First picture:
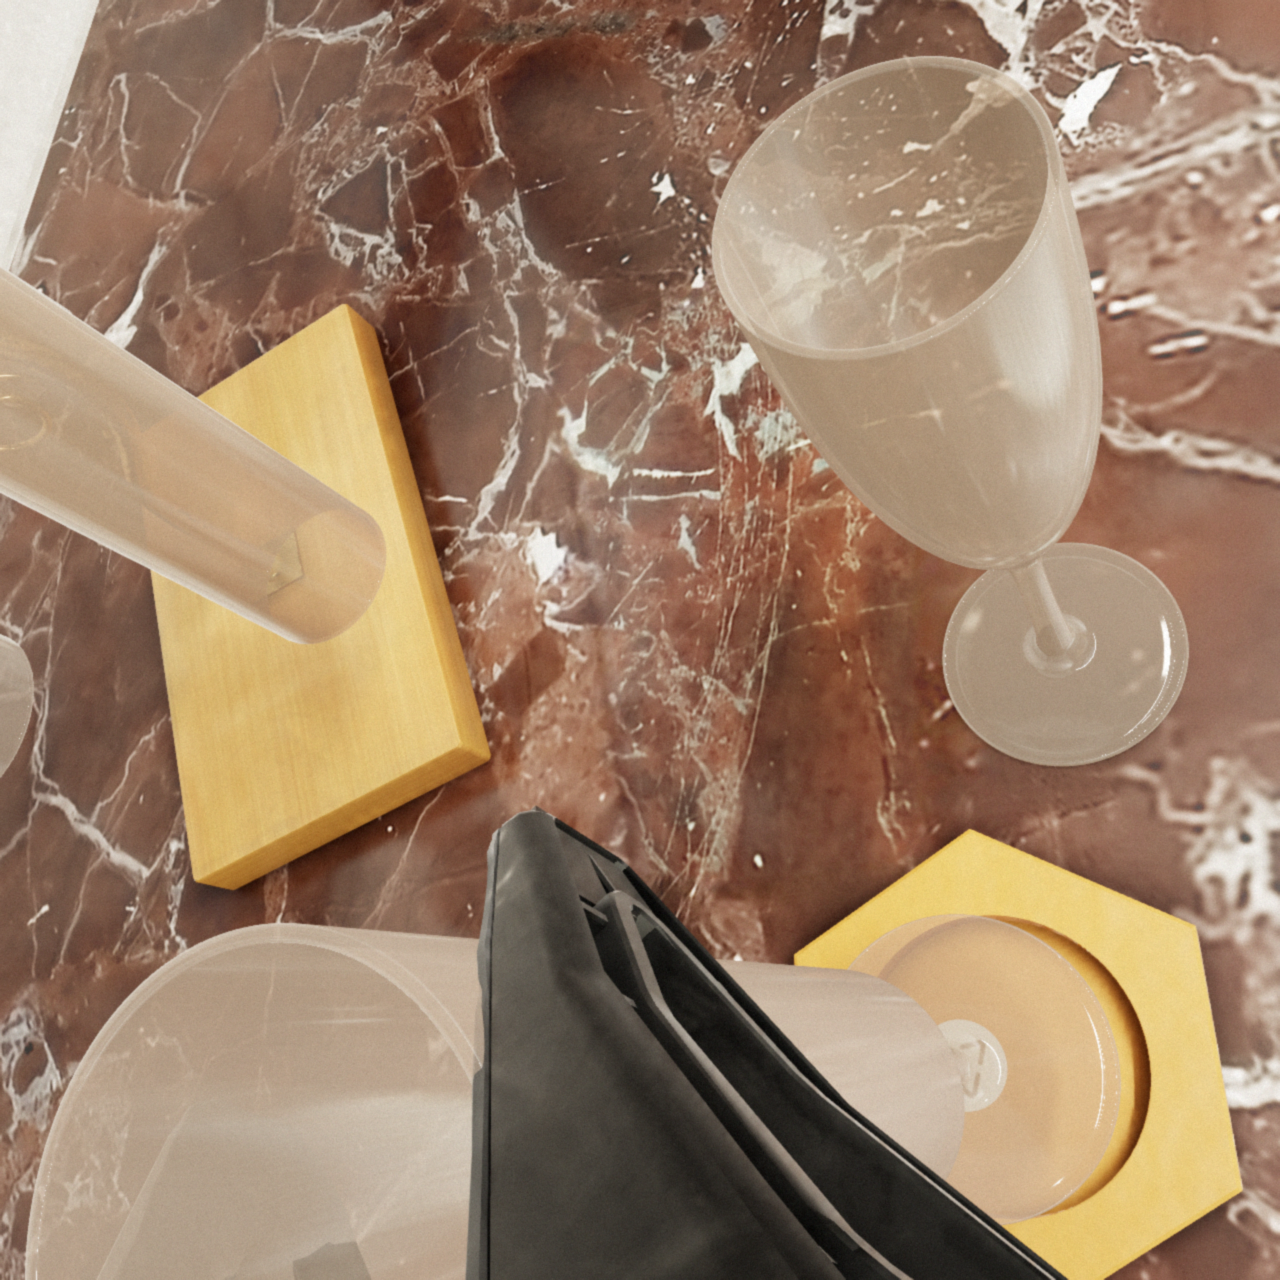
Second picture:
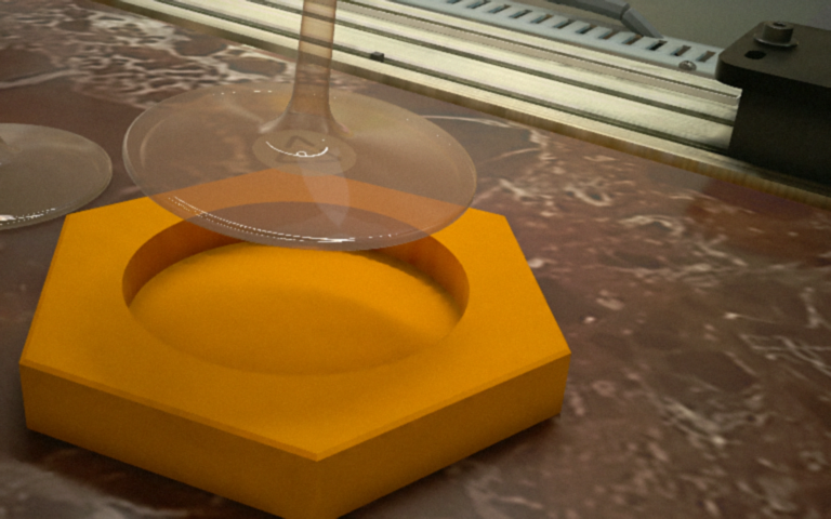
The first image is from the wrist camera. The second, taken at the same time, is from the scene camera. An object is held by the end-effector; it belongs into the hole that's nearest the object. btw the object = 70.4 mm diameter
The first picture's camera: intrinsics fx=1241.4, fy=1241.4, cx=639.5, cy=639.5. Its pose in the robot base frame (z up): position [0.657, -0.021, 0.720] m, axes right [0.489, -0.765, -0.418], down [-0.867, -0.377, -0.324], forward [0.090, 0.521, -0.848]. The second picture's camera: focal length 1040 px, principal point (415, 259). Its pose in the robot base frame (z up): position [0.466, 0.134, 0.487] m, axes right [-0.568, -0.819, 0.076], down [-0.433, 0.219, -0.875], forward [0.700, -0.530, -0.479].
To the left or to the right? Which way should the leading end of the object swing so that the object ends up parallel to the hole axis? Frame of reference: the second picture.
right

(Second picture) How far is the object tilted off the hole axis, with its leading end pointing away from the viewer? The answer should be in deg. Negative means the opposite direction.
2.6

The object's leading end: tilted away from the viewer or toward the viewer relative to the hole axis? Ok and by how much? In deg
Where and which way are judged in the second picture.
2.6° away

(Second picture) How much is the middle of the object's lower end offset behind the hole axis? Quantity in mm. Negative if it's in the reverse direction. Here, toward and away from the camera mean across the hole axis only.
-3.2

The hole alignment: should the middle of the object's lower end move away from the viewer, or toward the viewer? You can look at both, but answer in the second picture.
away
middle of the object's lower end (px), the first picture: (963, 1064)
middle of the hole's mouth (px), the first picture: (995, 1061)
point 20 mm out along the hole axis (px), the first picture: (981, 1058)
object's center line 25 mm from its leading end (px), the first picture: (941, 1070)
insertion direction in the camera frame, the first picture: [0.42, 0.32, 0.85]
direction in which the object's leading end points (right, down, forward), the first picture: [0.43, 0.25, 0.87]
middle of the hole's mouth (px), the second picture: (299, 276)
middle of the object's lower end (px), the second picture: (303, 160)
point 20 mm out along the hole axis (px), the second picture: (301, 193)
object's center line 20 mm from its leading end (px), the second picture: (313, 67)
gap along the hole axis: 28.7 mm
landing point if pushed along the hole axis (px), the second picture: (300, 283)
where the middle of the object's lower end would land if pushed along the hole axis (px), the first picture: (985, 1068)
